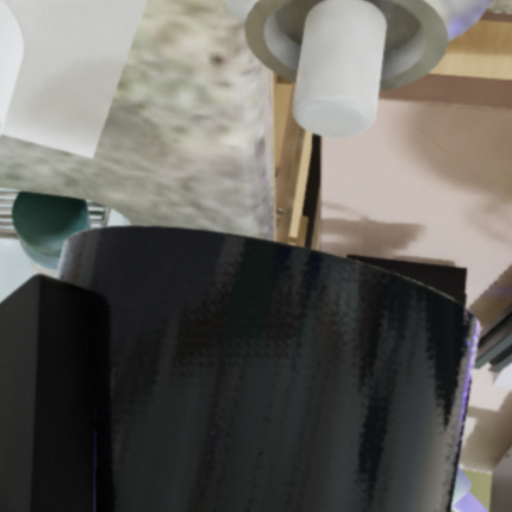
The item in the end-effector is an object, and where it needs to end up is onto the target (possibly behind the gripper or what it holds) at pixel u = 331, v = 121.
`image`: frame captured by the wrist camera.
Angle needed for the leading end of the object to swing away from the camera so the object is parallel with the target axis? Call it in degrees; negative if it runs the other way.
8
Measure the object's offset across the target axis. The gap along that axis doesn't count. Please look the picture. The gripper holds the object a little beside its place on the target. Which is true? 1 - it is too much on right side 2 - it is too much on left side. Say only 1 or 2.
2
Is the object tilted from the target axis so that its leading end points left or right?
right
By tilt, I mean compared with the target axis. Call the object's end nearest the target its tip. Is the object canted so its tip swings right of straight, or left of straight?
Right
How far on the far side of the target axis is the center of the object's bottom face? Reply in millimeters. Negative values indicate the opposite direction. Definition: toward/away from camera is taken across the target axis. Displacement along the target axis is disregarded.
-8.3
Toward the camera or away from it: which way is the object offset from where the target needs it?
Toward
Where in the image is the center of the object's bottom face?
(264,292)
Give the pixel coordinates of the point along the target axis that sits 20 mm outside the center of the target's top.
(313,247)
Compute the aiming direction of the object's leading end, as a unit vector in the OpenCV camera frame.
[0.22, -0.95, 0.22]
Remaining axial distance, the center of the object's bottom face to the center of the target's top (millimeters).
30.6 mm
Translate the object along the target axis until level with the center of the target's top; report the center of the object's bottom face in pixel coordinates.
(297,85)
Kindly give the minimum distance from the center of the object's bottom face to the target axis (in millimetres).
9.9
